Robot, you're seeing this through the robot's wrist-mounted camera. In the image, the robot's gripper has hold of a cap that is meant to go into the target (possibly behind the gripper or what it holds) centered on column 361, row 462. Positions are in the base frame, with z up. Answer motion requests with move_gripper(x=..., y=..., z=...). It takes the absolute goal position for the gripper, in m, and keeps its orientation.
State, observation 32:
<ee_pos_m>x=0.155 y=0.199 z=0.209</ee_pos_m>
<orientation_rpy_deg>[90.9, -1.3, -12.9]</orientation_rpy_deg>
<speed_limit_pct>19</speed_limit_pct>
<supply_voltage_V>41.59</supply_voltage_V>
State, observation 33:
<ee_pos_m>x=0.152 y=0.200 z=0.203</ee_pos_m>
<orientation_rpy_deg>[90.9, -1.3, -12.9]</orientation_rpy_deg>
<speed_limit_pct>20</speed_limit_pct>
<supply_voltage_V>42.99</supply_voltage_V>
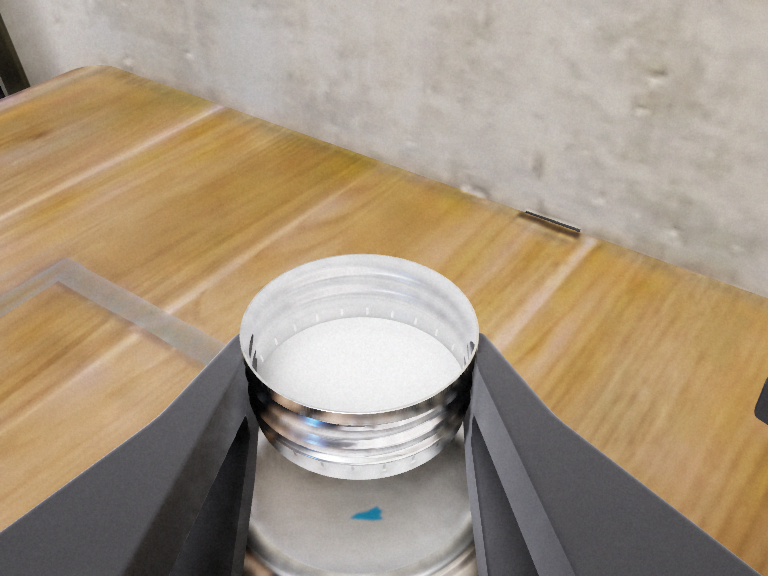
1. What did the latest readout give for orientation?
[90.9, -1.3, -12.9]

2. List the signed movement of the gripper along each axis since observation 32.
x=-0.003 y=0.001 z=-0.006
